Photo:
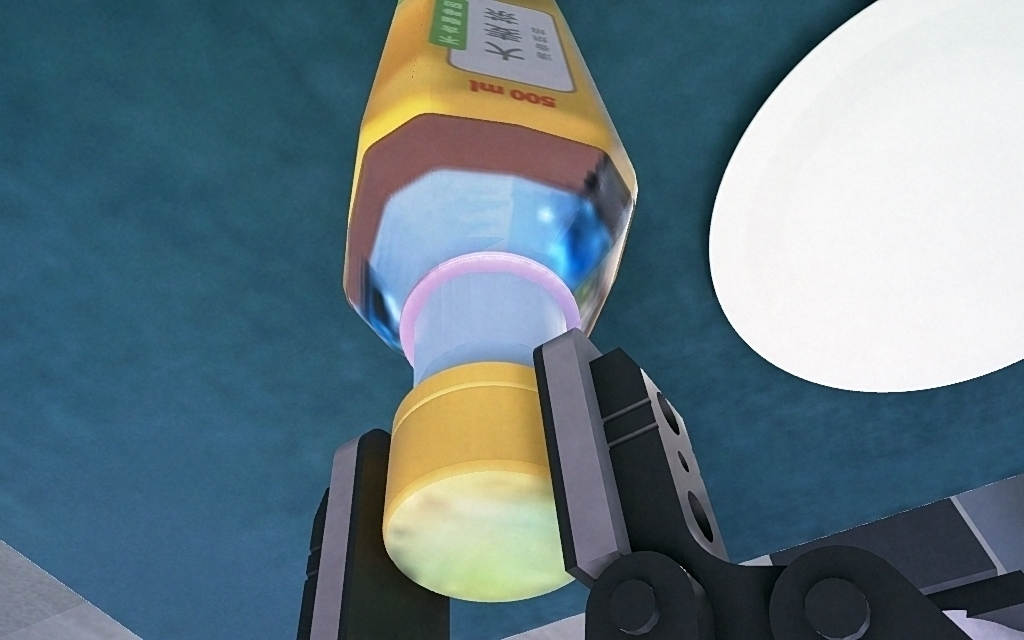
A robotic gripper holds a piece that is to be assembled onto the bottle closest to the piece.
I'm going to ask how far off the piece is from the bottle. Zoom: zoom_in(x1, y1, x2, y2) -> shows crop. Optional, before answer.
zoom_in(330, 300, 660, 630)
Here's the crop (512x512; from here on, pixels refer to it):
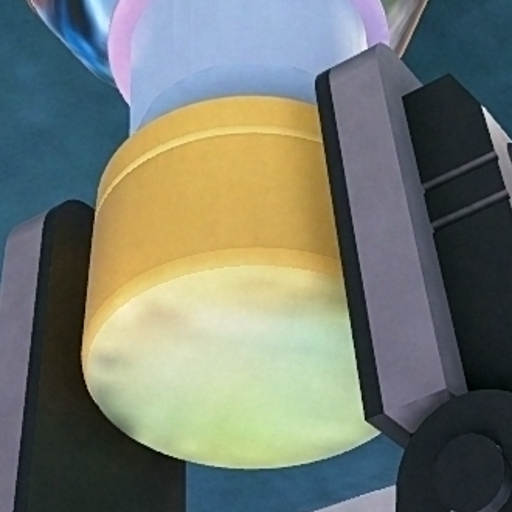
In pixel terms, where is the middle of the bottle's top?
[254, 160]
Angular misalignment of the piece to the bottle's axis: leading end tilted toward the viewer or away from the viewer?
Toward
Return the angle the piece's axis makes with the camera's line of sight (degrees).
47
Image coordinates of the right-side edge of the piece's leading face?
[404, 205]
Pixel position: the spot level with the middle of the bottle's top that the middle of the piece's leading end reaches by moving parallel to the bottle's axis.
[250, 175]
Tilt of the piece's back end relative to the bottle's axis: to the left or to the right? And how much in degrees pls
1 degree left
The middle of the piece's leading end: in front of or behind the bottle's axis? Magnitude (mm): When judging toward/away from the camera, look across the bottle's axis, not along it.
2 mm behind
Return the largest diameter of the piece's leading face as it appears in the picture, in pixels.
307
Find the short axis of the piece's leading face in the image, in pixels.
212
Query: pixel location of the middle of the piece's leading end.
[251, 208]
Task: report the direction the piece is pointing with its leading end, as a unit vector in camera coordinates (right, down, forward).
[-0.02, -0.62, 0.79]
